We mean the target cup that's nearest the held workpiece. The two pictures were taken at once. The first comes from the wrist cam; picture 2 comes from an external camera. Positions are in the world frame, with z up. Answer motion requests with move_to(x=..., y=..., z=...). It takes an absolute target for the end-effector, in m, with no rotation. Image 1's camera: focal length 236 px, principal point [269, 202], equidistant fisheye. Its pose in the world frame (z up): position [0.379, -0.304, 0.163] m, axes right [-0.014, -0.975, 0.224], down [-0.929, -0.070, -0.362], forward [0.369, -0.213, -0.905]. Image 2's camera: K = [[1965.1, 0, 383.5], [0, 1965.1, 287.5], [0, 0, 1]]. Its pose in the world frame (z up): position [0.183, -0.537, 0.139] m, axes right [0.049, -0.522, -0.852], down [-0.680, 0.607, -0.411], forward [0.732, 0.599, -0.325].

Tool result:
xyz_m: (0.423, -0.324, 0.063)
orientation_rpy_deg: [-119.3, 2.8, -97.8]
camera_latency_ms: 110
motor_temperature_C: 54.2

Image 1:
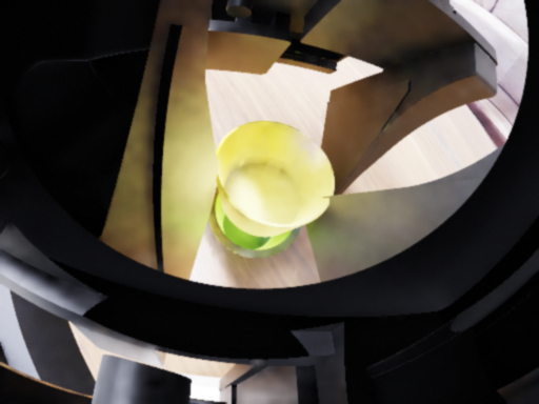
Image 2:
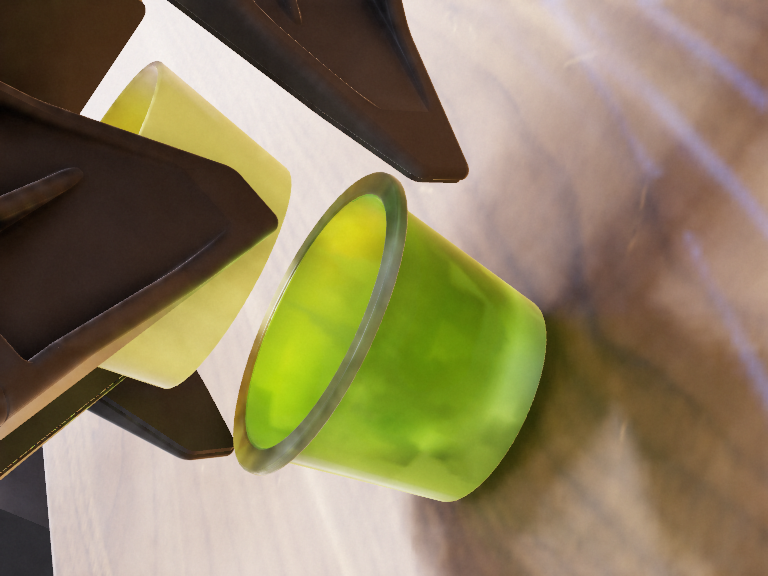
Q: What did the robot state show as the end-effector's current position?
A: (0.423, -0.324, 0.063)
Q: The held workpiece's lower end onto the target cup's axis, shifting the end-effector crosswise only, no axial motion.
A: move_to(x=0.423, y=-0.324, z=0.063)
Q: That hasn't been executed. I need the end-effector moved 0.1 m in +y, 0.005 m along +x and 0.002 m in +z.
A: move_to(x=0.428, y=-0.224, z=0.065)
